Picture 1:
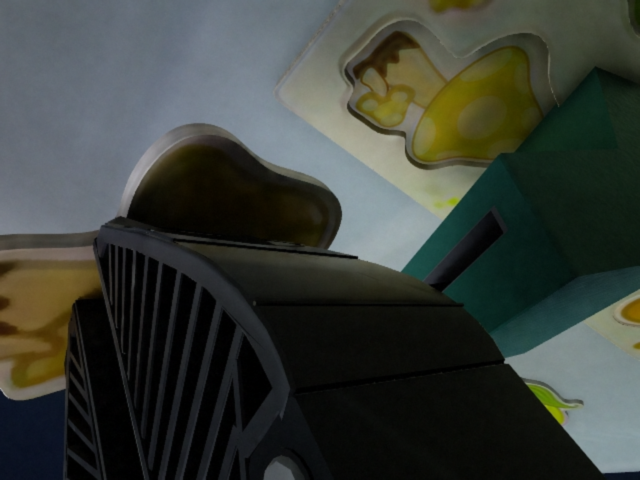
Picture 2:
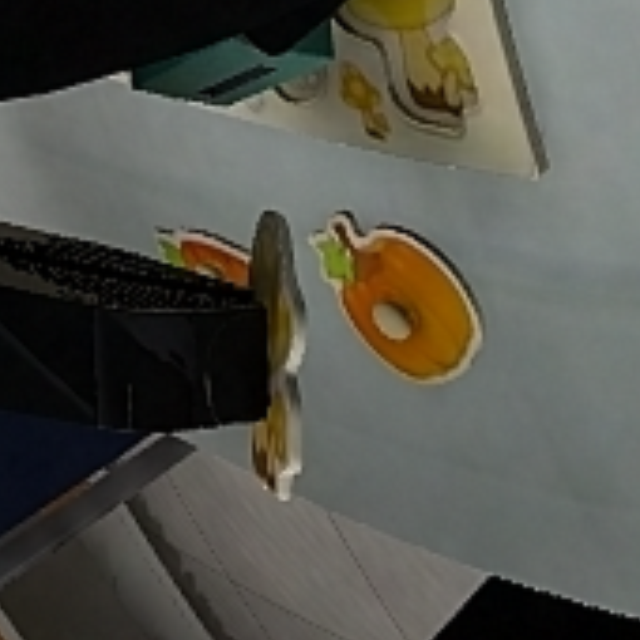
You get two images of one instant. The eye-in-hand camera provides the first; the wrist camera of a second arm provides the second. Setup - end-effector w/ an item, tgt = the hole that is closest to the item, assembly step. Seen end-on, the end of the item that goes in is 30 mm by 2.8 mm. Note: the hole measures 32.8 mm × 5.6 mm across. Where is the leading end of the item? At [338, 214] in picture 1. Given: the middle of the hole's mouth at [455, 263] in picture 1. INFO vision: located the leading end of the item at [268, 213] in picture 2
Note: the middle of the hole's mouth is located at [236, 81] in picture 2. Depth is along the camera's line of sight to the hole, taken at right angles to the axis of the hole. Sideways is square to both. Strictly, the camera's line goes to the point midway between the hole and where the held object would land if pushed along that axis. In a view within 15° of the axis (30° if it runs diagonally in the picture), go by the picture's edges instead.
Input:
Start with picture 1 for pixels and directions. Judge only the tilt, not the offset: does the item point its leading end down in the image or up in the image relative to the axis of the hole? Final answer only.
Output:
Up

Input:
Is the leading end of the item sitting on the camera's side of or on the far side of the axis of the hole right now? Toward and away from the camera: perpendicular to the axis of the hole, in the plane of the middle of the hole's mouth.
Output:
Camera's side

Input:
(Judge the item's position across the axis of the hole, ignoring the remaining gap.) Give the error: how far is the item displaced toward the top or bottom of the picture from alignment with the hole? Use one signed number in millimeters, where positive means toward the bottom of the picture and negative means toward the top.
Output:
-13.0 mm

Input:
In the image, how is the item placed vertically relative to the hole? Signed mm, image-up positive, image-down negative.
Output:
+13.0 mm

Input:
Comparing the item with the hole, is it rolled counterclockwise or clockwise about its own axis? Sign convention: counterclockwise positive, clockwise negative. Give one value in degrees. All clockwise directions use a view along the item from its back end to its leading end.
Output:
+12.4

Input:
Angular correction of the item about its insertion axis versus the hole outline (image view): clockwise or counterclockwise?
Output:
clockwise

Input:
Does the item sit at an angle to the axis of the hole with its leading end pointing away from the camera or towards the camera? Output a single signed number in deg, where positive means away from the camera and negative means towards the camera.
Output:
+0.5

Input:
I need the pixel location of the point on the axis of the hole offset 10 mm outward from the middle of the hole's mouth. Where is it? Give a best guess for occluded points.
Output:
[417, 268]

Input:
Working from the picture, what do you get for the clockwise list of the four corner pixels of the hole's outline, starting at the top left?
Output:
[490, 209], [503, 233], [427, 305], [418, 285]

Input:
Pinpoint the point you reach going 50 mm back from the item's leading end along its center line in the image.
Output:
[67, 319]

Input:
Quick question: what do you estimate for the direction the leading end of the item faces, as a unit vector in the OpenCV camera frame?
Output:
[0.86, -0.35, 0.37]

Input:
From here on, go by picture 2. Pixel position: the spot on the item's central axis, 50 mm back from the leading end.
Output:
[277, 420]

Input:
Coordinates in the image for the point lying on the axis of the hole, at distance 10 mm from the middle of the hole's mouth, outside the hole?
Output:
[240, 124]

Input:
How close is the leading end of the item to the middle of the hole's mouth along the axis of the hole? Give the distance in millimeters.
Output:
28.4 mm

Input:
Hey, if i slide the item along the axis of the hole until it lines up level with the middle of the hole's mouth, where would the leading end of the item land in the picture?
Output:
[254, 95]

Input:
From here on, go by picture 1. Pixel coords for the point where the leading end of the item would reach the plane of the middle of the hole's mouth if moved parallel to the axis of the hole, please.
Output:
[456, 204]

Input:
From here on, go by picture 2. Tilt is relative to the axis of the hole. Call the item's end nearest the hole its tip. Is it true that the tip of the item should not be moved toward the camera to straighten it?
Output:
No

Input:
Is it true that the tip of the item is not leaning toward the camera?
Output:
Yes
